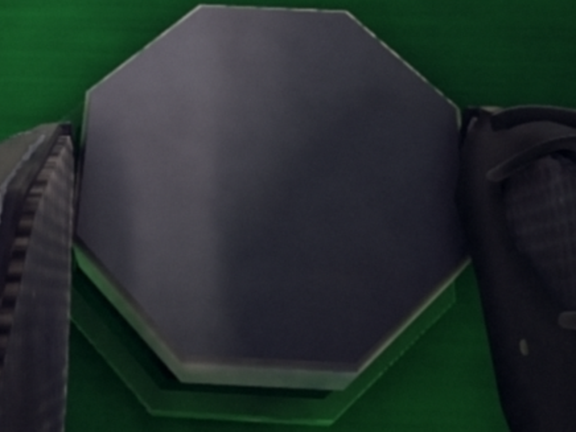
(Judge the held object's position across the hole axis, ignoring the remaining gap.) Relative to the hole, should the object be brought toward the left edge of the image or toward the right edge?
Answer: It should be brought toward the left edge.

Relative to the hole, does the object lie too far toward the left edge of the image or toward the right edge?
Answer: It lies too far toward the right edge.

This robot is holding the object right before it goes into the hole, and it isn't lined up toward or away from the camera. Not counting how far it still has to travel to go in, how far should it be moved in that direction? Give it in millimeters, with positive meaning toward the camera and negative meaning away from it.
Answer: -2.3 mm

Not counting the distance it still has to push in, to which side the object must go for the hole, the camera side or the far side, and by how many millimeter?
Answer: To the far side, 2.3 mm.

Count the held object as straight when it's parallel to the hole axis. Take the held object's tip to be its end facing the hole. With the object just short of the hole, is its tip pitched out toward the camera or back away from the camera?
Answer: Out toward the camera

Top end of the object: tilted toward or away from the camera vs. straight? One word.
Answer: away
